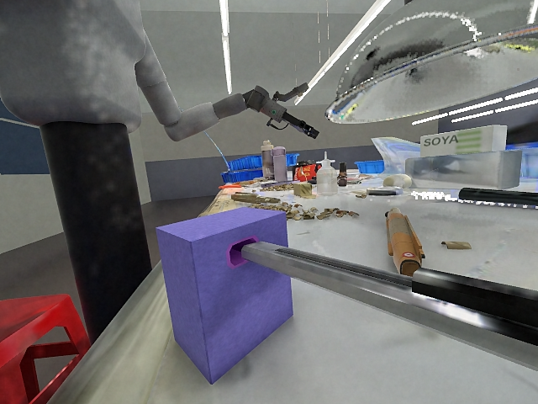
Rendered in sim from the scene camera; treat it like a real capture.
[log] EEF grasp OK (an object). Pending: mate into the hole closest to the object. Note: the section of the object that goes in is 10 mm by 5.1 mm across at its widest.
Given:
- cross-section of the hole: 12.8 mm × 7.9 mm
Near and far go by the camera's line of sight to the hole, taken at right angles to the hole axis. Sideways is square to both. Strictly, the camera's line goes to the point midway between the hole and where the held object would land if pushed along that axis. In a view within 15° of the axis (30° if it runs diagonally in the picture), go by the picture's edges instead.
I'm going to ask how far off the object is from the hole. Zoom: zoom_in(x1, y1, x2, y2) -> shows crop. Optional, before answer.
zoom_in(190, 170, 340, 320)
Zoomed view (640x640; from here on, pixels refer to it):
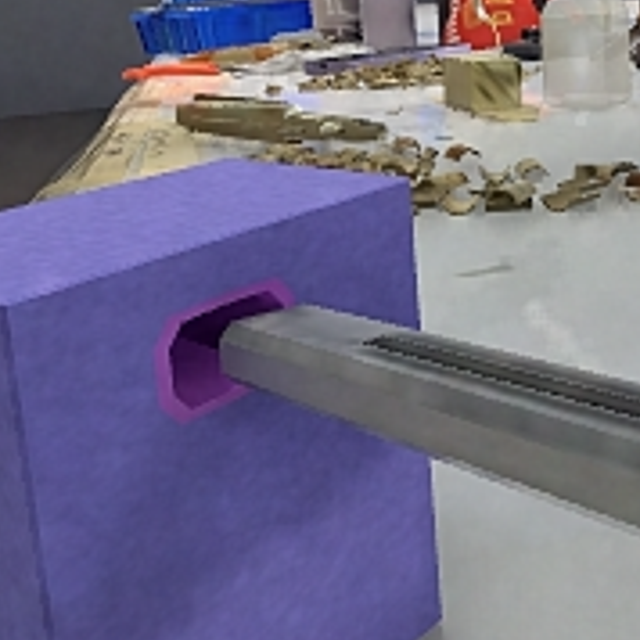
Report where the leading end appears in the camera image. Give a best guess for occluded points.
[270, 342]
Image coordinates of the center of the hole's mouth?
[231, 346]
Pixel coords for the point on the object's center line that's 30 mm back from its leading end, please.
[568, 432]
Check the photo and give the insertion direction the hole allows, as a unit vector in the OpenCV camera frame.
[-0.71, -0.05, 0.70]
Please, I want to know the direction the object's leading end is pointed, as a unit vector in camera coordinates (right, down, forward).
[-0.64, -0.01, 0.77]
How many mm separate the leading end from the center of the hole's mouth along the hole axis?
5.5 mm
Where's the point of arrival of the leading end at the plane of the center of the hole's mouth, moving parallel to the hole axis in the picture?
[229, 329]
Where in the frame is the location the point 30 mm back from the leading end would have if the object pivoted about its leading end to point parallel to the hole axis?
[594, 444]
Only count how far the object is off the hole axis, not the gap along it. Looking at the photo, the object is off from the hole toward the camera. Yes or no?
Yes
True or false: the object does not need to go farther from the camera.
False
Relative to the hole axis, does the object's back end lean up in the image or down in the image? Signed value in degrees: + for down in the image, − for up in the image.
-0.3
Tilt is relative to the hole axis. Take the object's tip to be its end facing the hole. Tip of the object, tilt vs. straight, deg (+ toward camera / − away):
-5.9°
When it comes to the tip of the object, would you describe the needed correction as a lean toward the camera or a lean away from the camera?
Toward
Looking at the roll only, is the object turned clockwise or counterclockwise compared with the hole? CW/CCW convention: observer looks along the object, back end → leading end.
clockwise
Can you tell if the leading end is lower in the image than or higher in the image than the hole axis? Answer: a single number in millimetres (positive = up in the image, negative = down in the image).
1.4
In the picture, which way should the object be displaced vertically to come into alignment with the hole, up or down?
Down
